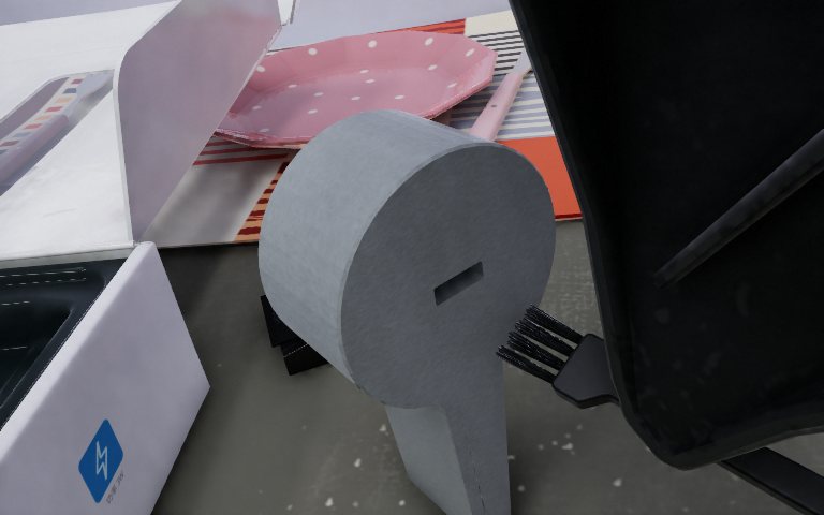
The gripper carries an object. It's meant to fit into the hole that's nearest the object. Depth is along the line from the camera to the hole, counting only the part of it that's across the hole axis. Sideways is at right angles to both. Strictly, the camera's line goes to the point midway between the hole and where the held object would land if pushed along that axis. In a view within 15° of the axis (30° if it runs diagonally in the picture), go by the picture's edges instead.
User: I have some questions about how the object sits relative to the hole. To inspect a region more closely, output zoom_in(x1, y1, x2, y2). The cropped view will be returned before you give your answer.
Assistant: zoom_in(350, 170, 610, 430)
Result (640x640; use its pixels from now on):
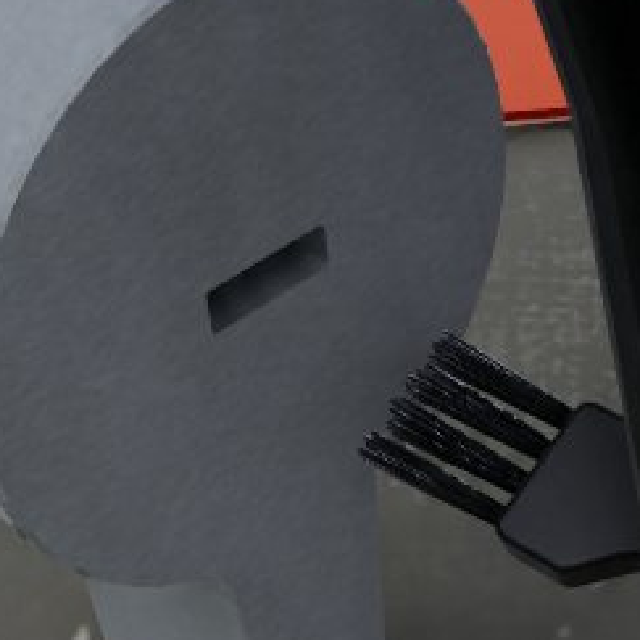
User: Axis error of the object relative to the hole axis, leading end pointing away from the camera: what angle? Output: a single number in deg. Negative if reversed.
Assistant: -8
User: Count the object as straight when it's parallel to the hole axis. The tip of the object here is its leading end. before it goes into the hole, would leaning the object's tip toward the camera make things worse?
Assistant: yes
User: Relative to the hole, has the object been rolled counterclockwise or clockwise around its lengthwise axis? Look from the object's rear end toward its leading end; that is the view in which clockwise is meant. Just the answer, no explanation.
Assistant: Counterclockwise
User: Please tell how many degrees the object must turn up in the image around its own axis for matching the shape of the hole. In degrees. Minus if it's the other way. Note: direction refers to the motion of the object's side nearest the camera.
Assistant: 23
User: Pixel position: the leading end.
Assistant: [398, 393]
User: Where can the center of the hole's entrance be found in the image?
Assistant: [268, 278]
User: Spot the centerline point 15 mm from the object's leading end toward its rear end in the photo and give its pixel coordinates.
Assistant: [566, 485]
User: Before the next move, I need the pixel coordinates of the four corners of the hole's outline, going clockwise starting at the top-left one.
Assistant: [205, 293], [323, 222], [329, 265], [212, 337]
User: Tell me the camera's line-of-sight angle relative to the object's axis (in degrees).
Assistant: 62
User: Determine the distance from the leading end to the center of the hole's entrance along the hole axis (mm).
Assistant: 16.6
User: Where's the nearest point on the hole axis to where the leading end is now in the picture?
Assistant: [413, 361]
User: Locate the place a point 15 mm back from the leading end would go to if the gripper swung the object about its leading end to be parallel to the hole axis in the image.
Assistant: [551, 484]
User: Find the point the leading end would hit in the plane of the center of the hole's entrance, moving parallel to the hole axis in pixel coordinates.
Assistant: [255, 308]
